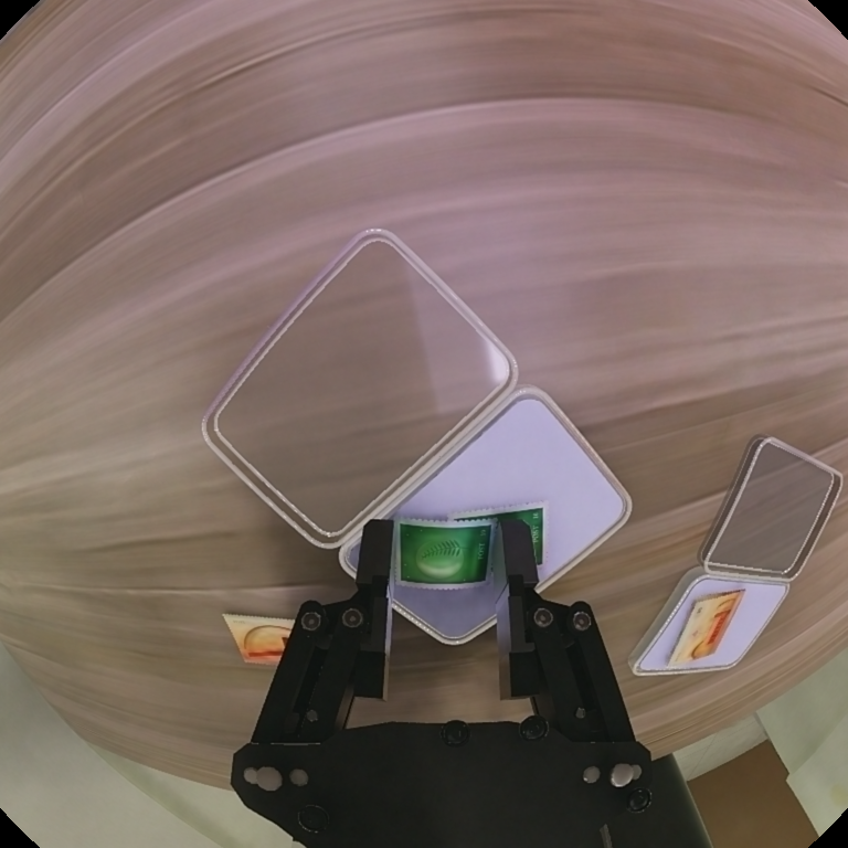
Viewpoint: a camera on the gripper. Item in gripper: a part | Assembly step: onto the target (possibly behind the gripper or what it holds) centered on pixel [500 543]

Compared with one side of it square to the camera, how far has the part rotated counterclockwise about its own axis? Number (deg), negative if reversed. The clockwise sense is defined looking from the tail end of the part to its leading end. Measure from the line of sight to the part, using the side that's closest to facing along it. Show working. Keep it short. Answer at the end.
Across its leading end, its midline runs from (394, 551) to (493, 552)
Square to the camera, that would run from (394, 554) to (493, 549)
So it's rolled about 4° clockwise
Final answer: -4
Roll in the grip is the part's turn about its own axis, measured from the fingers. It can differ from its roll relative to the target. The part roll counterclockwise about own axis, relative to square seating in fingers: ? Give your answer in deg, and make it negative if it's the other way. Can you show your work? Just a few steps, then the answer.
Across its leading end, its midline runs from (394, 551) to (493, 552)
Square in the fingers, that would run from (394, 551) to (493, 552)
So it's rolled about 0°
Final answer: 0
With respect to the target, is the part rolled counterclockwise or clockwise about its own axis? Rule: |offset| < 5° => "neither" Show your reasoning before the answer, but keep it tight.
Across its leading end, its midline runs from (394, 551) to (493, 552)
Matched to the target, that would run from (395, 557) to (493, 547)
So it's rolled about 8° clockwise
Final answer: Clockwise
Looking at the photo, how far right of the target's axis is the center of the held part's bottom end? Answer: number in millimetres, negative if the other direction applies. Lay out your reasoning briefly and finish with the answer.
Leading end at (444, 552), target at (500, 543)
Gap along the axis ≈ 0.1 mm
Pushed straight on, it lands at (444, 552)
Its miss has a component of 56.7 px left
Scale that way ≈ 3.33 px/mm
Offset = 56.7 / 3.33 = 17.0 mm
Final answer: -17.0
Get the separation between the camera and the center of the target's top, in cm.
12.1 cm
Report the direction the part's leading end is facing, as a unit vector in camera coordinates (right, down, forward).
[0.02, -0.26, 0.97]
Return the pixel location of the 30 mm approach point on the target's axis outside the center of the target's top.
(518, 609)
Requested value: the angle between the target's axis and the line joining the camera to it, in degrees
34°
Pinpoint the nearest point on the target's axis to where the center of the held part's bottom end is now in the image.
(500, 543)
